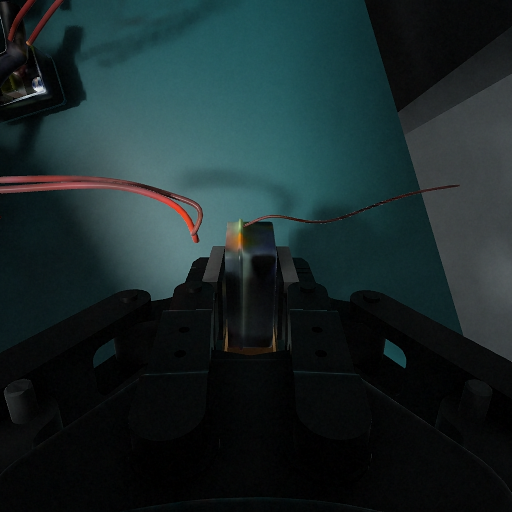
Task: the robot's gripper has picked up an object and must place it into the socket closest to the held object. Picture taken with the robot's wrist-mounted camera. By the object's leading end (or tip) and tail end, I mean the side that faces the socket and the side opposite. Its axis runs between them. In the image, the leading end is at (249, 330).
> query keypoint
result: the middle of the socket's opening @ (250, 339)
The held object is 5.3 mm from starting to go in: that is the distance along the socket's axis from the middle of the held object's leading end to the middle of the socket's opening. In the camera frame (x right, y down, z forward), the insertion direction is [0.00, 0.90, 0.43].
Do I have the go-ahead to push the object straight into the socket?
No. Swing the object's tail end 8° away from the camera, pivoting on its leading end. Then push it straight in.
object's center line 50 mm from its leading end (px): (249, 227)
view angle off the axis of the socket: 52°
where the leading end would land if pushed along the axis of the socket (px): (249, 340)
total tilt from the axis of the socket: 8°
